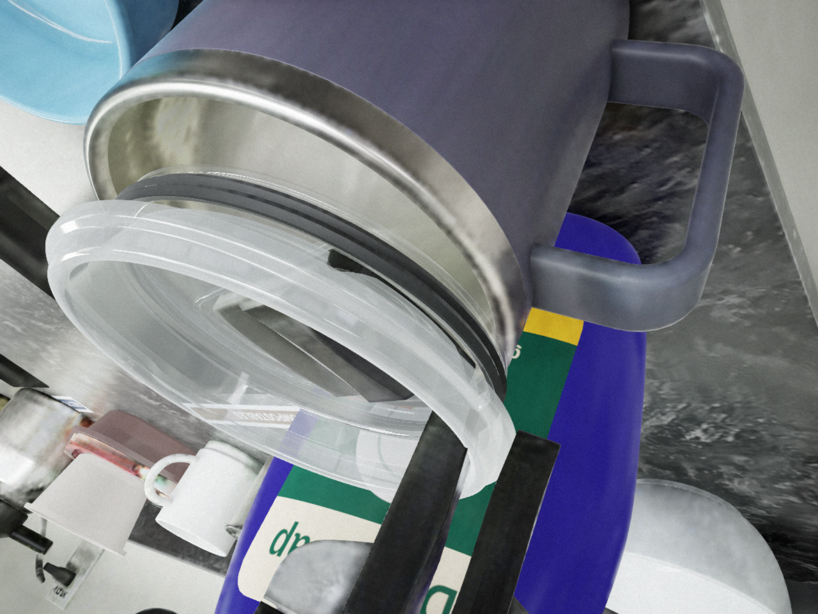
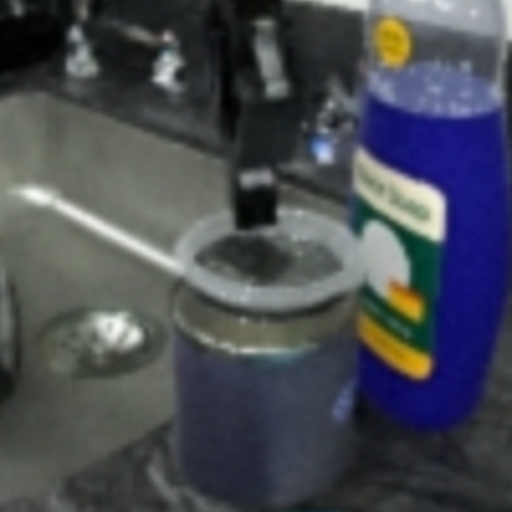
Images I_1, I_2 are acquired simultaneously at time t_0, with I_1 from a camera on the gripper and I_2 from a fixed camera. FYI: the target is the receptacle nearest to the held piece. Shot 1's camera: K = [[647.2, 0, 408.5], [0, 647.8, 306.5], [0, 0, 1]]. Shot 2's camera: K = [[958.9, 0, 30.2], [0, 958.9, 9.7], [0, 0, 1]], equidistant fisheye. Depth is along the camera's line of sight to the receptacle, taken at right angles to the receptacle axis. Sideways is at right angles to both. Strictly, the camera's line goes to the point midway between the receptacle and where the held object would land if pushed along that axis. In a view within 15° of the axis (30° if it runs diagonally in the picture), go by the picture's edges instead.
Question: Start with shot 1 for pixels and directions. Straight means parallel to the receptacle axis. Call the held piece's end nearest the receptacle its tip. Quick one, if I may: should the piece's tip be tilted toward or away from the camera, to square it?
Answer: Away
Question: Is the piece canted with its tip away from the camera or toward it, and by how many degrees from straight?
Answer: Tip toward the camera, 2°
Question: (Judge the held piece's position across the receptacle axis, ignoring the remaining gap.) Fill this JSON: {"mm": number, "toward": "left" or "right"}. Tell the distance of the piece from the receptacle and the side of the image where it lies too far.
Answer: {"mm": 6.8, "toward": "right"}
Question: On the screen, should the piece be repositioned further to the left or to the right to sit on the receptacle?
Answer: It should be repositioned further to the left.
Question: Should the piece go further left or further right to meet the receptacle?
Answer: left
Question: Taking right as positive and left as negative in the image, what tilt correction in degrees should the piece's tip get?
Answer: 3°
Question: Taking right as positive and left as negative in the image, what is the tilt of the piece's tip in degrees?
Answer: -3°
